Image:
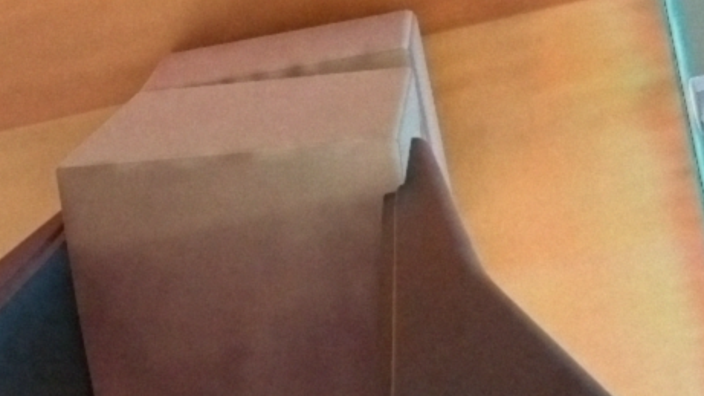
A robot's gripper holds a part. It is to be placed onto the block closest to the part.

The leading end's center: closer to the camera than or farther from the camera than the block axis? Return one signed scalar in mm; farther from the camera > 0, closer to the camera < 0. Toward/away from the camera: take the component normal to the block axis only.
0
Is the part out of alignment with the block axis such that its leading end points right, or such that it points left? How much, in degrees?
Right, 2°
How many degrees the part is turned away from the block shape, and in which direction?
5° clockwise
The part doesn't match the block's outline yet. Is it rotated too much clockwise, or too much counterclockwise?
It's rotated too much clockwise.
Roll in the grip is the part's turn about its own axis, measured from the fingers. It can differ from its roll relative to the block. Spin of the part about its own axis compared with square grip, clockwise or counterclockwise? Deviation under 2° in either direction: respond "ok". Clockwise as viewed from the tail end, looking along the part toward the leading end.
Clockwise
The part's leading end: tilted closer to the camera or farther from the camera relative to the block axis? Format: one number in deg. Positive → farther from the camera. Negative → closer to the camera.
5
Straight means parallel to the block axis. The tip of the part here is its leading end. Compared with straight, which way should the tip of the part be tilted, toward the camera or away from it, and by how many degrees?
Toward the camera, 5°
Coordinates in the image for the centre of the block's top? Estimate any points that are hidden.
(296, 195)
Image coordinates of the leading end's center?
(287, 211)
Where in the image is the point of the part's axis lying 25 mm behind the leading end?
(250, 297)
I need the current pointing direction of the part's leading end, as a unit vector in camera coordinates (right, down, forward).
[0.22, -0.21, 0.95]
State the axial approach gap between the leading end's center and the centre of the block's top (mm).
4 mm
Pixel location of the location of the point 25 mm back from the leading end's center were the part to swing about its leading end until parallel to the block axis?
(254, 323)
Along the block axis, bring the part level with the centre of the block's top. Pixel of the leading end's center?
(292, 196)
